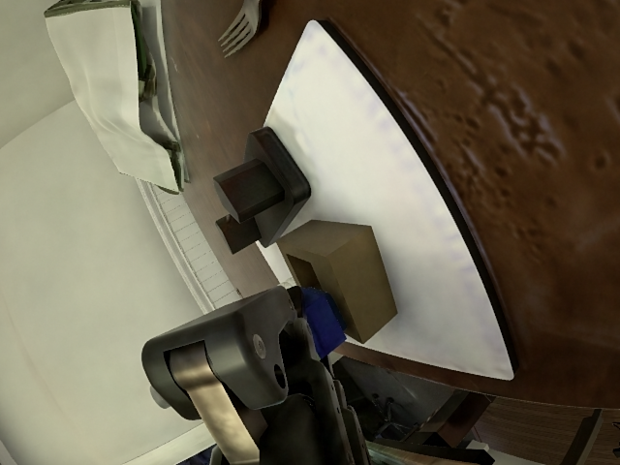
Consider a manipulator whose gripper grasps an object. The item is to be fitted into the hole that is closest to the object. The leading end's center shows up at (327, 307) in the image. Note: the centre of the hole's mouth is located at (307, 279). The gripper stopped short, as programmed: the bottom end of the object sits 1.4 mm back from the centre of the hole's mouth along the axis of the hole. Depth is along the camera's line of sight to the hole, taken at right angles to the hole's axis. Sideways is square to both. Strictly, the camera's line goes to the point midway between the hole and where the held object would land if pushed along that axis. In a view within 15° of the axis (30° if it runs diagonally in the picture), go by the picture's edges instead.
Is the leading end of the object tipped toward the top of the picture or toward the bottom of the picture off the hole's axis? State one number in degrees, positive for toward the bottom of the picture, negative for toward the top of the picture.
-1

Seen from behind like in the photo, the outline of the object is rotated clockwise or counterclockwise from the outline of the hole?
counterclockwise

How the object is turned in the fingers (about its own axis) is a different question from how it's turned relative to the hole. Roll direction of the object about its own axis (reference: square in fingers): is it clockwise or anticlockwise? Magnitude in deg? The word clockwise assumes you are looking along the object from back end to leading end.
6 deg anticlockwise

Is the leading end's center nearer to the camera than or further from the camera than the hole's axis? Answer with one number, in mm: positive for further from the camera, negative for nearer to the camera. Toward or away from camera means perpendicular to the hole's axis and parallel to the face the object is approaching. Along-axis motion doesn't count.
-6.1

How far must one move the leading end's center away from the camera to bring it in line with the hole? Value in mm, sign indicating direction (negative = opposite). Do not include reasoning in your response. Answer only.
6.1
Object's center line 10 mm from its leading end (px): (314, 316)
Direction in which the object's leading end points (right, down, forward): [0.78, -0.48, 0.41]
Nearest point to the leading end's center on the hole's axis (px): (305, 280)
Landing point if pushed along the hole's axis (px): (329, 305)
